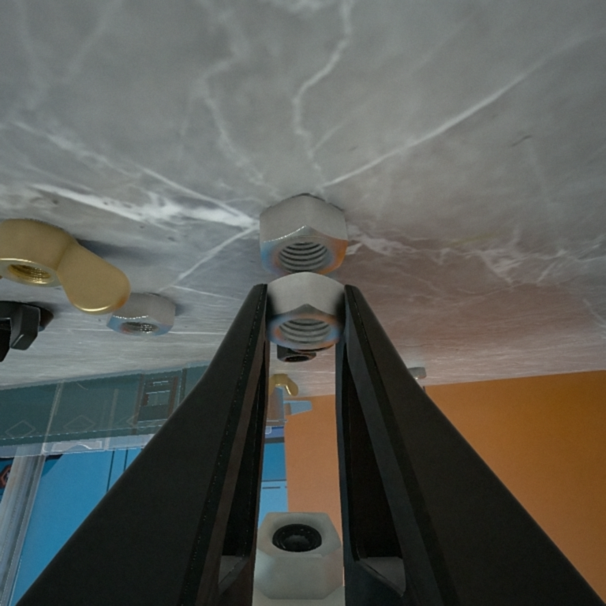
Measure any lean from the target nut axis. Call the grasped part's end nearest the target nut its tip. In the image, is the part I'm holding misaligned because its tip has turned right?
Yes

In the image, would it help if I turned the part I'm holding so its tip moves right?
No

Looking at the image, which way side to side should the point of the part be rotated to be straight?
Left

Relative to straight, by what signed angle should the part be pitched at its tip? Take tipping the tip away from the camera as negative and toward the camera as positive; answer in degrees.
+9°

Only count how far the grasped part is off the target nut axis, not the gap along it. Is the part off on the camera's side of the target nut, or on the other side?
the other side

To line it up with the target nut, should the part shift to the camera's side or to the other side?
the camera's side
